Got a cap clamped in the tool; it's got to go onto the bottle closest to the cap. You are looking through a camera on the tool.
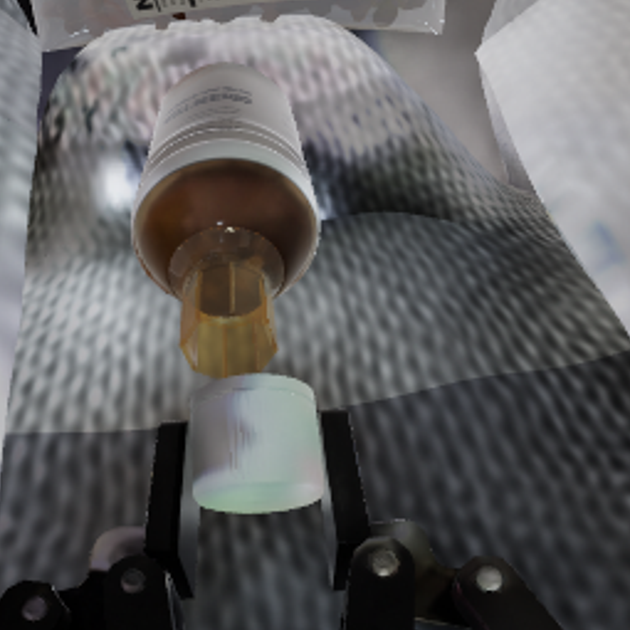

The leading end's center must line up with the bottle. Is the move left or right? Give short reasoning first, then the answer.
Leading end at (251, 400), bottle at (228, 348)
Gap along the axis ≈ 16.9 mm
Pushed straight on, it lands at (249, 351)
Its miss has a component of 20.8 px right
Scale that way ≈ 3.83 px/mm
Offset = 20.8 / 3.83 = 5.4 mm
So: left
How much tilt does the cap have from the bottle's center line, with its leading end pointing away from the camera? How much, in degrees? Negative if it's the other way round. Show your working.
If it were straight, the cap would be seen about 49° from end-on
It's seen about 67° from end-on
Its tail end leans 67 - 49 = 18° away from the camera, so its leading end points towards the camera
So: -18
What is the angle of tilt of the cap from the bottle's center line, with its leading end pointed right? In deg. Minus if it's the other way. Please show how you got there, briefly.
Leading end at (251, 400)
20 mm back along its center line: (255, 481)
If it were straight, that would be at (255, 470)
The difference has a component of 0.2 px right
At about 4.47 px/mm, that's 0.2 / 4.47 = 0.0 mm
Its tail end leans asin(0.0 / 20) = 0° that way
So: 0
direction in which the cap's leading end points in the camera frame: [-0.03, -0.90, 0.43]
